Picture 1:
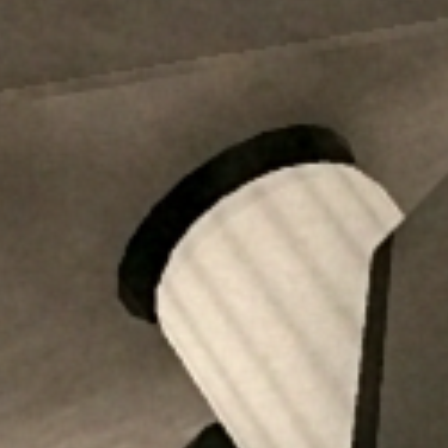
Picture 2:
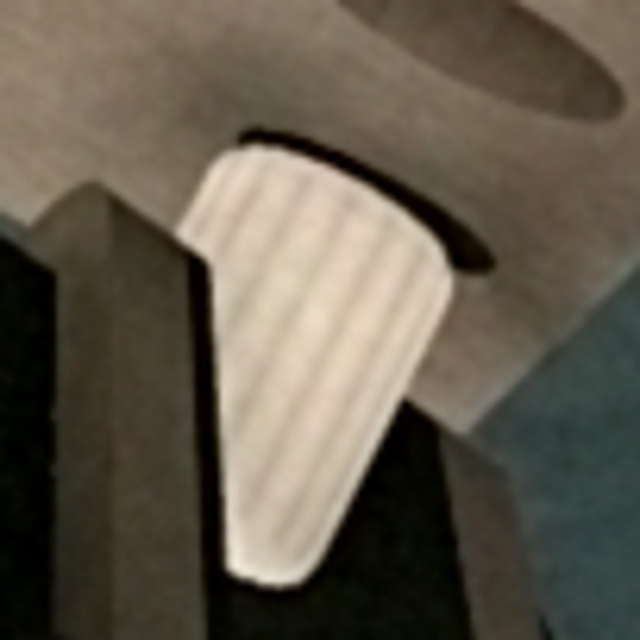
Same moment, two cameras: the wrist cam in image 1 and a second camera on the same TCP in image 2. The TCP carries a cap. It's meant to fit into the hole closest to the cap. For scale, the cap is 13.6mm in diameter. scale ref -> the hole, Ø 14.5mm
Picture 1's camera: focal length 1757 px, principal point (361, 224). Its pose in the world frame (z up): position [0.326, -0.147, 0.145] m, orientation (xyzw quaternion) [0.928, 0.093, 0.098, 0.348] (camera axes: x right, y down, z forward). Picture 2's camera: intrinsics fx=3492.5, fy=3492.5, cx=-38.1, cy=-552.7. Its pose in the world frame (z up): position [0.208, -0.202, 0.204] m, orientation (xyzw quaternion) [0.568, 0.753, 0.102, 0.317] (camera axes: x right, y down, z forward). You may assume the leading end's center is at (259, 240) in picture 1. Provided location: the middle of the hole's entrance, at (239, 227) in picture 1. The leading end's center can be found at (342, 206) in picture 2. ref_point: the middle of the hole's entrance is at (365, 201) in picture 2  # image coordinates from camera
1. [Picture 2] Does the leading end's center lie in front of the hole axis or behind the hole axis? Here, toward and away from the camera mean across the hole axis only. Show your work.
Picture 2: leading end at (342, 206), hole at (365, 201)
Picture 1: leading end at (259, 240), hole at (239, 227)
Let g be the gap along the axis, d the offset away from picture 2's camera, and s the offset to the right in picture 2
s ≈ -1.0 mm
In picture 2 it looks 0.7 mm out along the axis: 0.97 g + 0.23 d = 0.7
In picture 1 it looks 0.4 mm across the axis (right is positive): 0.76 d + 0.65 s = 0.4
Solving: g = 0.4 mm, d = 1.4 mm
=> Behind
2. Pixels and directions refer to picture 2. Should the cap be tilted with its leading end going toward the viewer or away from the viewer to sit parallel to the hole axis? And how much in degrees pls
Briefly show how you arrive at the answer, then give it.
Leading end at (342, 206)
10 mm back along its center line: (255, 377)
If it were straight, that would be at (257, 380)
The difference has a component of 1.3 px toward the viewer
At about 3.53 px/mm, that's 1.3 / 3.53 = 0.4 mm
Its tail end leans asin(0.4 / 10) = 2° that way, so its leading end points away from the viewer
=> Toward, 2°
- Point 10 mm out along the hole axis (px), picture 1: (345, 366)
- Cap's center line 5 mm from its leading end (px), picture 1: (307, 309)
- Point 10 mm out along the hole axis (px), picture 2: (279, 377)
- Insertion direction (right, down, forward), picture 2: [0.47, -0.81, 0.36]
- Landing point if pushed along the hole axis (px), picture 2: (346, 198)
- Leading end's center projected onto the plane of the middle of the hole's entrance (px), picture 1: (255, 234)
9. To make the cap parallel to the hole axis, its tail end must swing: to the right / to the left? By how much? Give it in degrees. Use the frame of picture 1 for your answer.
Right, 2°
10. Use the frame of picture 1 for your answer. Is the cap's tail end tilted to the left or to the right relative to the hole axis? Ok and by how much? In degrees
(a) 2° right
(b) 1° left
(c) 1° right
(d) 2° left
d
